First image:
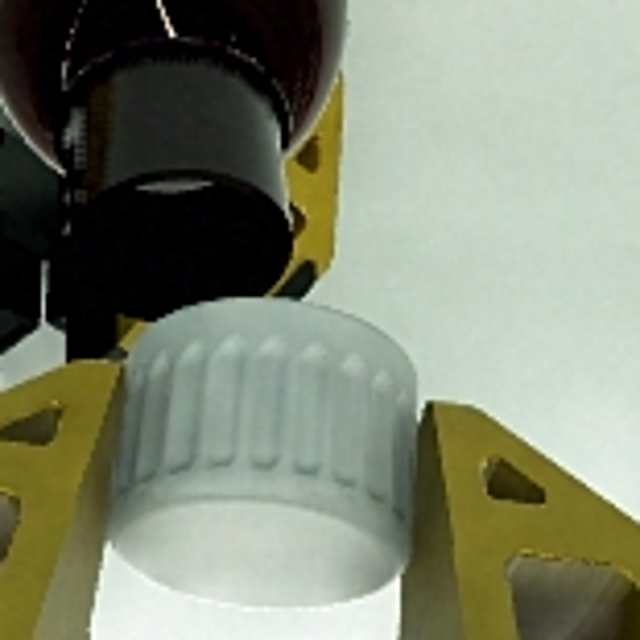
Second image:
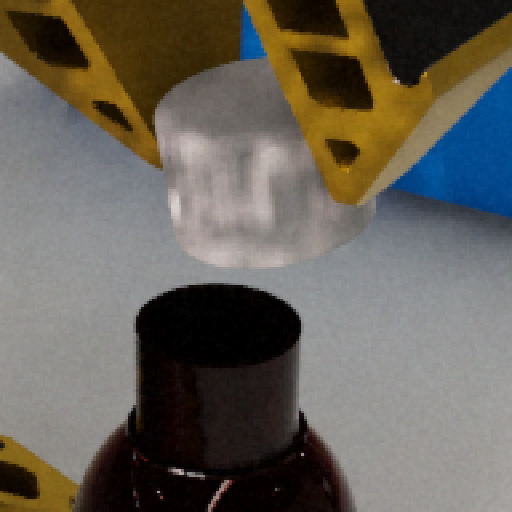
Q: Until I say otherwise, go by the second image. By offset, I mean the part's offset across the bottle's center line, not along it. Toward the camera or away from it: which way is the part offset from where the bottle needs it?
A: Toward

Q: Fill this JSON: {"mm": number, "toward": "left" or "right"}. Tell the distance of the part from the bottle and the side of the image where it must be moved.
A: {"mm": 8.2, "toward": "left"}

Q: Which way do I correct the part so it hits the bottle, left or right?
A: left

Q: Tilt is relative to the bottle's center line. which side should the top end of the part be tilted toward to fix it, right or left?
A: right

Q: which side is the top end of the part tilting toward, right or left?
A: left

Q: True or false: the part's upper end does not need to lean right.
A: false
